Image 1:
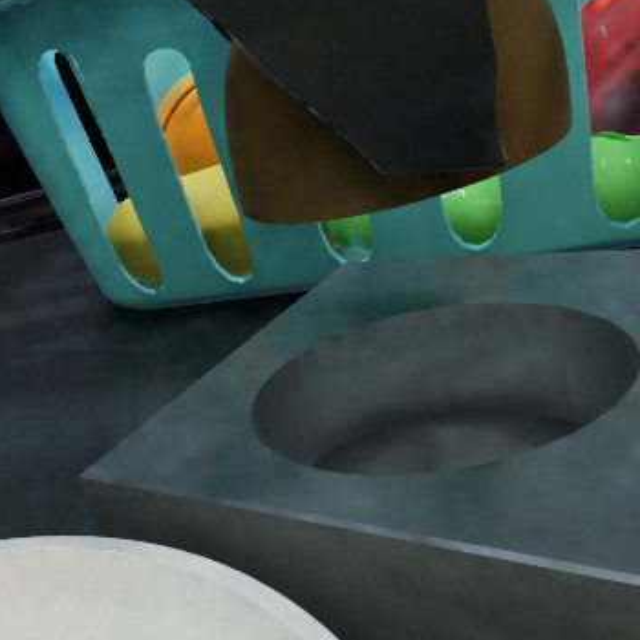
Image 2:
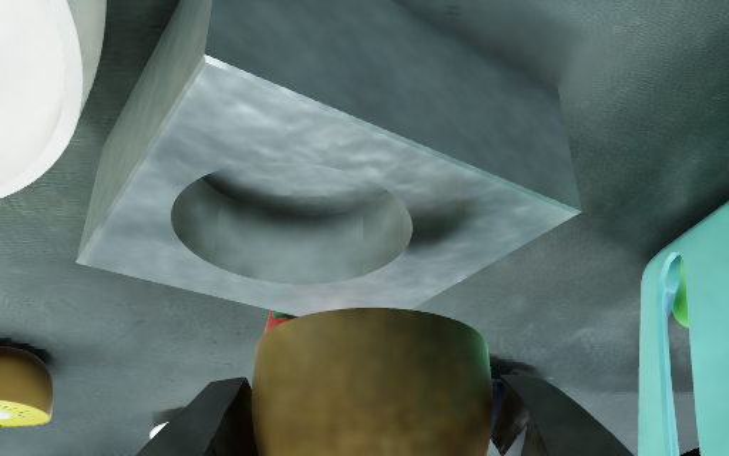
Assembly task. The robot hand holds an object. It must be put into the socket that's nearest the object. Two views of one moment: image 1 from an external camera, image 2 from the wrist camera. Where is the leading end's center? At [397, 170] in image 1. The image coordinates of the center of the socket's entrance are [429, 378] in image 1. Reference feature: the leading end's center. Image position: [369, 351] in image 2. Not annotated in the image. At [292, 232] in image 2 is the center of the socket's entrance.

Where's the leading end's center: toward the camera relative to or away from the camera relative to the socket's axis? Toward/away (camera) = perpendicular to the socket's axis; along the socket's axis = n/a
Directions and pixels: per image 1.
Away
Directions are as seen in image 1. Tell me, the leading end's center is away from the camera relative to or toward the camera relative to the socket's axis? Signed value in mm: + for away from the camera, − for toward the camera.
16.8
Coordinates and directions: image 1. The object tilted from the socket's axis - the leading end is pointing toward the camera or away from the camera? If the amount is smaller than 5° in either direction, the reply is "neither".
neither
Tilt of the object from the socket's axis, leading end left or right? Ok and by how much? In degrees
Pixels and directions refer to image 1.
Right, 1°
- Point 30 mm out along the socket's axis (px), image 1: [394, 177]
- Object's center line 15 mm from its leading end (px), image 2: [371, 427]
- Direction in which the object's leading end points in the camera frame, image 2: [-0.02, -0.86, 0.52]
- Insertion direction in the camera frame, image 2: [0.00, -0.86, 0.51]
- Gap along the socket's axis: 26.5 mm
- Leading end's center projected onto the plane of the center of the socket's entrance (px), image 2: [368, 236]
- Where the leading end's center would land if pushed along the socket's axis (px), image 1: [425, 332]
